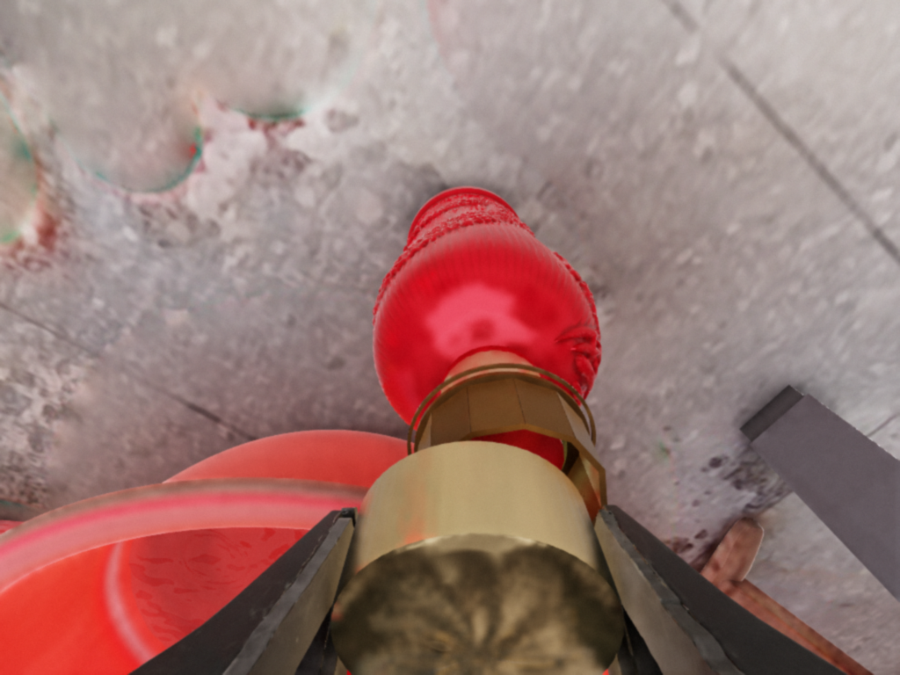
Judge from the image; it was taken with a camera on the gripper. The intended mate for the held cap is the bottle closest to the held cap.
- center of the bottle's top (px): (512, 504)
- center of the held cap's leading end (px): (472, 531)
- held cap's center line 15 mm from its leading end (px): (474, 599)
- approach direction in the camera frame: [-0.01, -0.42, 0.91]
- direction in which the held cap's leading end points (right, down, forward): [0.01, -0.42, 0.91]
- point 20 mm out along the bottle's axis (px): (527, 588)
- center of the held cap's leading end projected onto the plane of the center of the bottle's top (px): (470, 512)
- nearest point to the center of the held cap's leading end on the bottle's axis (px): (515, 523)

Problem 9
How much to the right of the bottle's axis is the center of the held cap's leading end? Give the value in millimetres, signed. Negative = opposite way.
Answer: -9.1

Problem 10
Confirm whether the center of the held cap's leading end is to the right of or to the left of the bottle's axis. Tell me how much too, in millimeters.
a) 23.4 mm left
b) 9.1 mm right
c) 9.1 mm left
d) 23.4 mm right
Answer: c

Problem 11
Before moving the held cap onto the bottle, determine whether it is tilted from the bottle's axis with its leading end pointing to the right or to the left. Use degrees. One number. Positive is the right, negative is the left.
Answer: 1

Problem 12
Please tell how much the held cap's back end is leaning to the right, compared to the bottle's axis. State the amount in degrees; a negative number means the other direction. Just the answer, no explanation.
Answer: -1

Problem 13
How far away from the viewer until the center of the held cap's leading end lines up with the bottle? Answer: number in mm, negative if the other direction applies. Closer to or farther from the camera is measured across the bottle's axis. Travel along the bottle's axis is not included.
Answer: -1.2

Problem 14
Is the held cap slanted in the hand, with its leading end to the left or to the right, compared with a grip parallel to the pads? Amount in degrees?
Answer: 1 degree left
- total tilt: 1 degree
